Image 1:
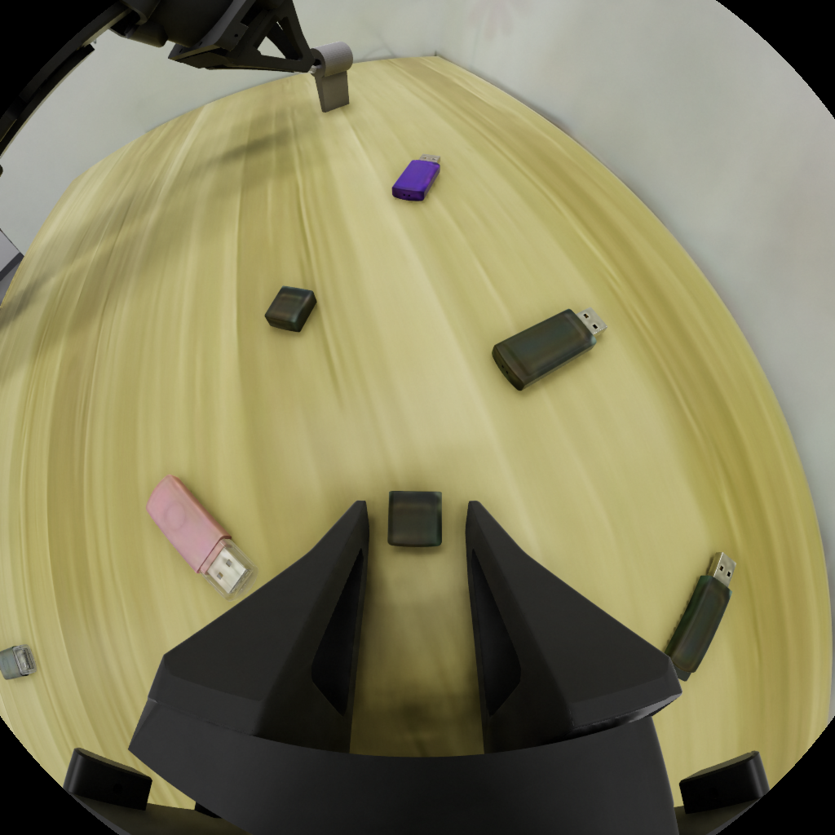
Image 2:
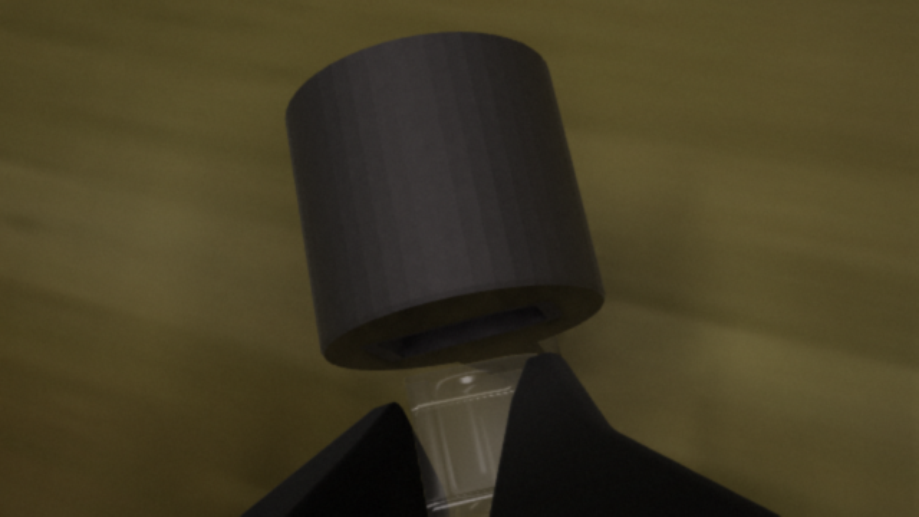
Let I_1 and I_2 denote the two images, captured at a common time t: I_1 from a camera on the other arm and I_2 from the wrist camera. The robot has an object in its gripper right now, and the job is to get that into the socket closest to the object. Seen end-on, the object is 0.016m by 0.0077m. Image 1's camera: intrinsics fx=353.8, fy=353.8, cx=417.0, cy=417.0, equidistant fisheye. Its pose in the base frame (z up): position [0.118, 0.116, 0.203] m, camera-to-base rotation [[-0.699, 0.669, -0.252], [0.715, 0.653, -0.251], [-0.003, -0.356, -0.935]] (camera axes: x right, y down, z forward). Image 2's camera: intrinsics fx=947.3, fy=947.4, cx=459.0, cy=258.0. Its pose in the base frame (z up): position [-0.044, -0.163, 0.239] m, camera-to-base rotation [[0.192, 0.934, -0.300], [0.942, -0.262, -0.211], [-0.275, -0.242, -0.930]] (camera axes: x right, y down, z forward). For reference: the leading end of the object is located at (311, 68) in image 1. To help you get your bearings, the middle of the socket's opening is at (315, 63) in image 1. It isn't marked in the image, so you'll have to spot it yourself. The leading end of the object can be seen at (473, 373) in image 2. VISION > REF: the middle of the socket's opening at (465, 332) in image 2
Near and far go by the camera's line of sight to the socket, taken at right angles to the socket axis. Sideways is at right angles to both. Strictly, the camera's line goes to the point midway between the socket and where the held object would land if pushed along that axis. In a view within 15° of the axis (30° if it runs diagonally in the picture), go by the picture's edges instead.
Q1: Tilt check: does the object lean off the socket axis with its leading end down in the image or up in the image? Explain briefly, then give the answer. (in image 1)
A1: Leading end at (311, 68)
10 mm back along its center line: (302, 68)
If it were straight, that would be at (301, 71)
The difference has a component of 2.4 px up in the image
At about 1.0 px/mm, that's 2.4 / 1.0 = 2.4 mm
Its rear end leans asin(2.4 / 10) = 14° that way, so its leading end points down in the image
Final answer: Down

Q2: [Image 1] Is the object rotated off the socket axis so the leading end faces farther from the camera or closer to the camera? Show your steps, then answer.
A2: Leading end at (311, 68)
10 mm back along its center line: (302, 68)
If it were straight, that would be at (301, 71)
The difference has a component of 0.8 px closer to the camera
At about 0.58 px/mm, that's 0.8 / 0.58 = 1.4 mm
Its rear end leans asin(1.4 / 10) = 8° that way, so its leading end points farther from the camera
Final answer: Farther

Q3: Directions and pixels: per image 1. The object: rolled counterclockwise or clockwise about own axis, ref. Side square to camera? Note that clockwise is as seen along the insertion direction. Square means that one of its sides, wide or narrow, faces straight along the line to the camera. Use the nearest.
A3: Clockwise

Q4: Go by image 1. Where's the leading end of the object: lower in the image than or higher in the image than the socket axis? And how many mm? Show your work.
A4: Leading end at (311, 68), socket at (315, 63)
Gap along the axis ≈ 4.0 mm
Pushed straight in, it lands at (315, 66)
Its miss has a component of 3.2 px down in the image
Scale that way ≈ 0.98 px/mm
Offset = 3.2 / 0.98 = 3.3 mm
Final answer: Lower, 3.3 mm

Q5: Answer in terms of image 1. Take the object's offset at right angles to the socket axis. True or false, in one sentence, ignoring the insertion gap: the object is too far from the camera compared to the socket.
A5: True, it is too far from the camera.

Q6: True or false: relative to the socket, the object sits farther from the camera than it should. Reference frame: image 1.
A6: True

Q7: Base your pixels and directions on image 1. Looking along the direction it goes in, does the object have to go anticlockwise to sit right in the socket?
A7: Yes

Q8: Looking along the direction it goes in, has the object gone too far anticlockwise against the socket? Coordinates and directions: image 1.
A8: No
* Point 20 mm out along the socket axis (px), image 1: (295, 69)
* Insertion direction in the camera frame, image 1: [0.70, -0.67, 0.25]
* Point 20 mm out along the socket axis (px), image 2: (502, 514)
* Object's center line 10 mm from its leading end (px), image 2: (492, 454)
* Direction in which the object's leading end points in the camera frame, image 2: [-0.19, -0.81, 0.55]
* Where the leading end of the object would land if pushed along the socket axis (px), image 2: (466, 339)
